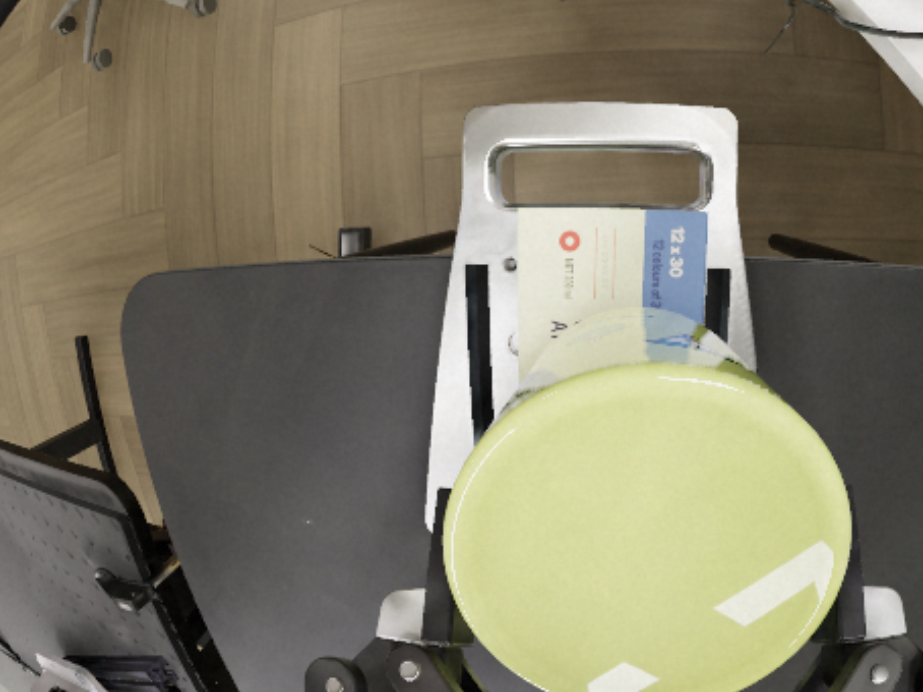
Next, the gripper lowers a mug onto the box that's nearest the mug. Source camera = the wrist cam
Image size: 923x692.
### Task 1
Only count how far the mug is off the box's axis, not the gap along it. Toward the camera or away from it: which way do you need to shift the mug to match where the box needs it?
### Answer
Away
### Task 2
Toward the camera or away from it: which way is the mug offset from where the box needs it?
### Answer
Toward
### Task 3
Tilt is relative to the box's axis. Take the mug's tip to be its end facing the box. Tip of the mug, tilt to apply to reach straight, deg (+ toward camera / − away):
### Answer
4.0°
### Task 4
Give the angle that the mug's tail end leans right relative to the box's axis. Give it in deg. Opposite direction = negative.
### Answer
0.1
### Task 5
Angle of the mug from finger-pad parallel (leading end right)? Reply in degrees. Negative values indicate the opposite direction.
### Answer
-0.6
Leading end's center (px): [637, 426]
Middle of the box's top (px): [606, 463]
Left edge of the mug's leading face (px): [518, 425]
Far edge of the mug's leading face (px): [636, 531]
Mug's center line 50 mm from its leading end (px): [642, 483]
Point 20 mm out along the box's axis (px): [605, 486]
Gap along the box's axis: 21.9 mm
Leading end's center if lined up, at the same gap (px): [605, 488]
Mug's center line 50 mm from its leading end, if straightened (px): [642, 494]
